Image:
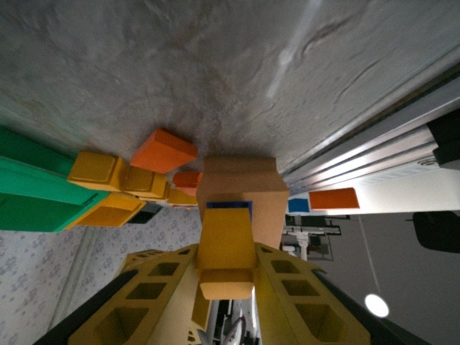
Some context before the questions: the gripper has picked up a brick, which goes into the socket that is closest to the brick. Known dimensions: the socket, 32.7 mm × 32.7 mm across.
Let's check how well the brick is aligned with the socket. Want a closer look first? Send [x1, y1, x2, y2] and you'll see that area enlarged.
[160, 180, 300, 320]
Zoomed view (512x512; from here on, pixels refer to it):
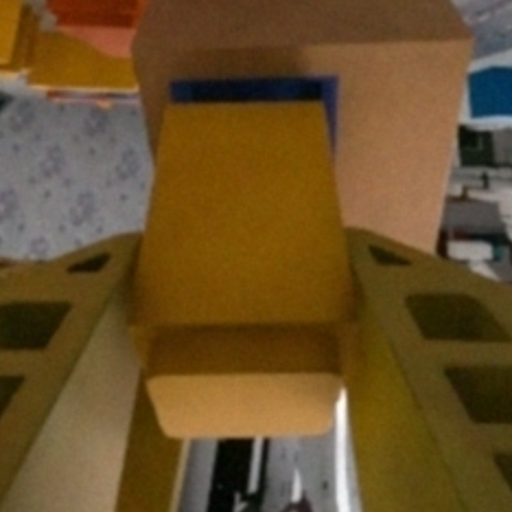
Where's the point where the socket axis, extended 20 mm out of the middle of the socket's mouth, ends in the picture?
(256, 221)
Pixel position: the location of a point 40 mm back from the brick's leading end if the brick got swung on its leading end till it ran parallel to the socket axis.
(239, 368)
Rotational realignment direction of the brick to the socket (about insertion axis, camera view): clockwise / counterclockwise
counterclockwise
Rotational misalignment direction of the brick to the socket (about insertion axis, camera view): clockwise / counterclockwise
clockwise
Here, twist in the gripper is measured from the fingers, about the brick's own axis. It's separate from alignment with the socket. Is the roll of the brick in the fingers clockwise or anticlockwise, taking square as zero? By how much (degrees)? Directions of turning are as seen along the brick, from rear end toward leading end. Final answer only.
anticlockwise, 1°
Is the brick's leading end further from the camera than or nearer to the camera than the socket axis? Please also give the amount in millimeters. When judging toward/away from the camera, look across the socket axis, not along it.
nearer, 0.1 mm
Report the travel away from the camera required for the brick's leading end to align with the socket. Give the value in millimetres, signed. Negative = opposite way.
0.1
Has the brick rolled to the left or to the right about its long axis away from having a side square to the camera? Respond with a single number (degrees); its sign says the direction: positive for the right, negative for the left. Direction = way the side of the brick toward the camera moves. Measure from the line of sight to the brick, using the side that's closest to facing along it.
-1
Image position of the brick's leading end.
(246, 152)
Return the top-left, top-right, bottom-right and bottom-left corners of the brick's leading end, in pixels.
(165, 103), (323, 101), (315, 194), (180, 196)
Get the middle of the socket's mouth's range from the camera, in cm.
11.8 cm
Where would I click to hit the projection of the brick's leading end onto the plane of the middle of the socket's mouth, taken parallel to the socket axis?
(246, 139)
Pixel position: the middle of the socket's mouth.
(257, 140)
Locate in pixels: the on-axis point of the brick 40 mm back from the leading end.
(245, 381)
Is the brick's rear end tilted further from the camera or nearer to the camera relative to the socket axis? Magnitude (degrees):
further, 6°
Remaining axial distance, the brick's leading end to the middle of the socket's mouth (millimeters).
3.8 mm
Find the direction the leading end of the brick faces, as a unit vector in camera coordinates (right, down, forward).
[-0.01, -0.55, 0.83]
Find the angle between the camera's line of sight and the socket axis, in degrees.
46°
